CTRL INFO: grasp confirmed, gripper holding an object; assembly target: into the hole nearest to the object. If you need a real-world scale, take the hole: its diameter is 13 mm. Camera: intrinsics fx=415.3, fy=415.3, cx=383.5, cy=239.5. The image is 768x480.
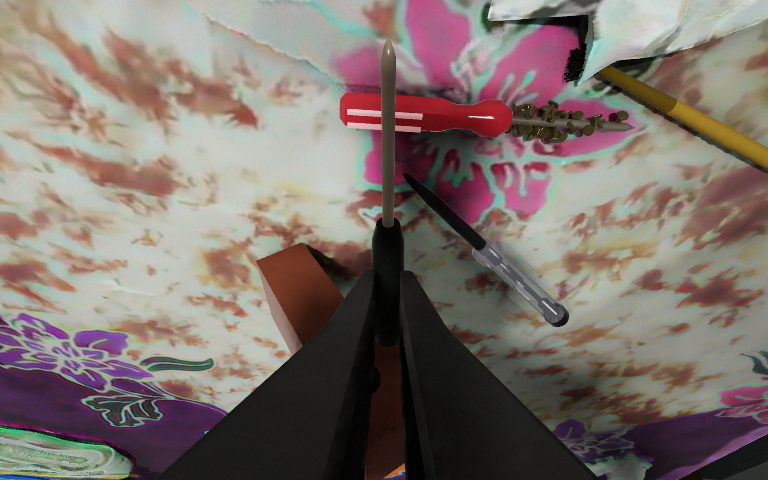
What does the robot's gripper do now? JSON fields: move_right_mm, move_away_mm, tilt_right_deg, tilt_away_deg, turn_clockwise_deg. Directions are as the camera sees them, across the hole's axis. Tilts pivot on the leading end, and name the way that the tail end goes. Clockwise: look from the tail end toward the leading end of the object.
{"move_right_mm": -8.5, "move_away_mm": -1.4, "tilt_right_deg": 1, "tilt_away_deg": -1, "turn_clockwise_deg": 0}
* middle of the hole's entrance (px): (363, 379)
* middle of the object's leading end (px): (387, 337)
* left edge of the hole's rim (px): (345, 379)
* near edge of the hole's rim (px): (363, 396)
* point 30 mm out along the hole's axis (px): (361, 333)
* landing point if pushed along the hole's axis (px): (386, 375)
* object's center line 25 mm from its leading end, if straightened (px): (389, 288)
